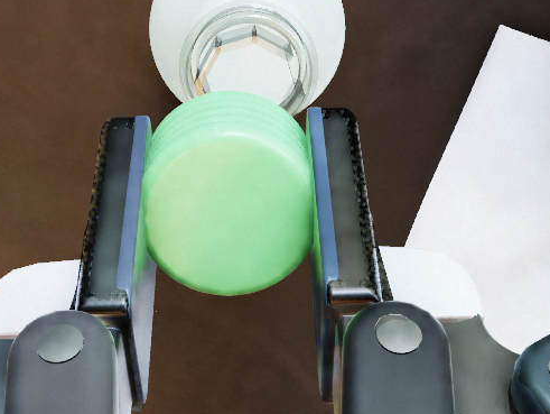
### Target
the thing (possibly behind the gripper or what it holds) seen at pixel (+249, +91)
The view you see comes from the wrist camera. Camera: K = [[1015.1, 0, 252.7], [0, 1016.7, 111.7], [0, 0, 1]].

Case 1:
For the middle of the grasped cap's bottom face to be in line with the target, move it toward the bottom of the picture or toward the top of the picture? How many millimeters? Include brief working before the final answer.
Leading end at (229, 167), target at (249, 91)
Gap along the axis ≈ 33.9 mm
Pushed straight on, it lands at (231, 114)
Its miss has a component of 22.9 px toward the bottom of the picture
Scale that way ≈ 5.31 px/mm
Offset = 22.9 / 5.31 = 4.3 mm
=> Up, 4.3 mm

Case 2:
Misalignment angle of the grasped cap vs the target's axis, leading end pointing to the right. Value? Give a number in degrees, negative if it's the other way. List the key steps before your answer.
Leading end at (229, 167)
10 mm back along its center line: (228, 194)
If it were straight, that would be at (228, 188)
The difference has a component of 0.1 px to the left
At about 7.03 px/mm, that's 0.1 / 7.03 = 0.0 mm
Its tail end leans asin(0.0 / 10) = 0° that way
=> 0

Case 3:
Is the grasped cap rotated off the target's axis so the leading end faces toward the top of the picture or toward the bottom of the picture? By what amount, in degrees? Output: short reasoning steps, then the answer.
Leading end at (229, 167)
10 mm back along its center line: (228, 194)
If it were straight, that would be at (228, 188)
The difference has a component of 6.5 px toward the bottom of the picture
At about 6.71 px/mm, that's 6.5 / 6.71 = 1.0 mm
Its tail end leans asin(1.0 / 10) = 6° that way, so its leading end points toward the top of the picture
=> Up, 6 degrees
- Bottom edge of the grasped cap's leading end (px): (229, 243)
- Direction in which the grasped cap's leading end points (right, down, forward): [-0.01, -0.33, 0.94]
